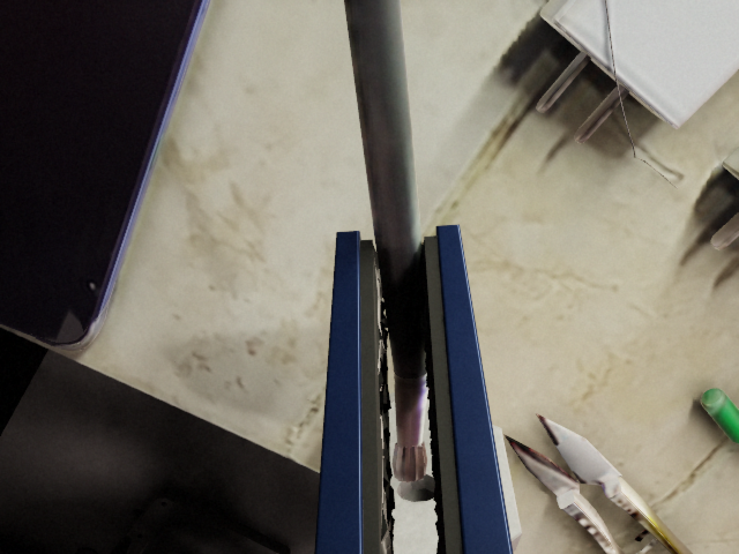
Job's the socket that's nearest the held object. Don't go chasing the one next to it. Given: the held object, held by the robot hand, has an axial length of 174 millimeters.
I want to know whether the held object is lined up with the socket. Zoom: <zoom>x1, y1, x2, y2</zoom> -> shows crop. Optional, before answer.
<zoom>350, 394, 510, 554</zoom>
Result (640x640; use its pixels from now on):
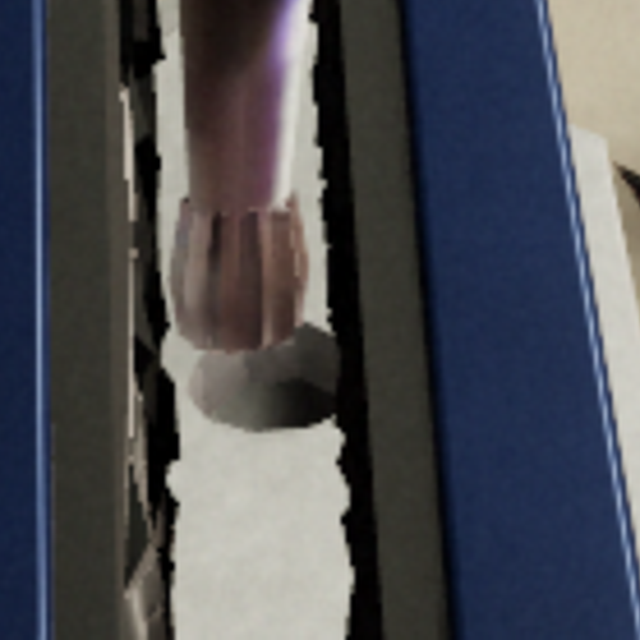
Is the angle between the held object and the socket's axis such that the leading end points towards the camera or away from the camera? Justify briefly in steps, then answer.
If it were straight, the held object would be seen about 18° from end-on
It's seen about 28° from end-on
Its rear end leans 28 - 18 = 10° away from the camera, so its leading end points towards the camera
Answer: Towards
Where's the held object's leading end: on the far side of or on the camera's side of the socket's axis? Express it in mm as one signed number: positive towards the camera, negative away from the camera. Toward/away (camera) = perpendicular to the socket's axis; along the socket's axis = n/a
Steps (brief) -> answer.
Leading end at (240, 342), socket at (276, 374)
Gap along the axis ≈ 12.8 mm
Pushed straight in, it lands at (248, 405)
Its miss has a component of 28.9 px towards the camera
Scale that way ≈ 15.63 px/mm
Offset = 28.9 / 15.63 = 1.8 mm
Answer: 1.8
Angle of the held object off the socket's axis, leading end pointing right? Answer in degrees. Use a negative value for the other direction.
-1
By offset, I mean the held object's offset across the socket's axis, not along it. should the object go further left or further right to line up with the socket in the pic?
further right
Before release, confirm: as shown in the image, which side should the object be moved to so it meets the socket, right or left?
Right
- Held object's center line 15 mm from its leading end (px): (232, 211)
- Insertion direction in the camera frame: [0.09, 0.56, 0.82]
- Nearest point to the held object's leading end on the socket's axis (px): (270, 309)
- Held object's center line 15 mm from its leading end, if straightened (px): (230, 257)
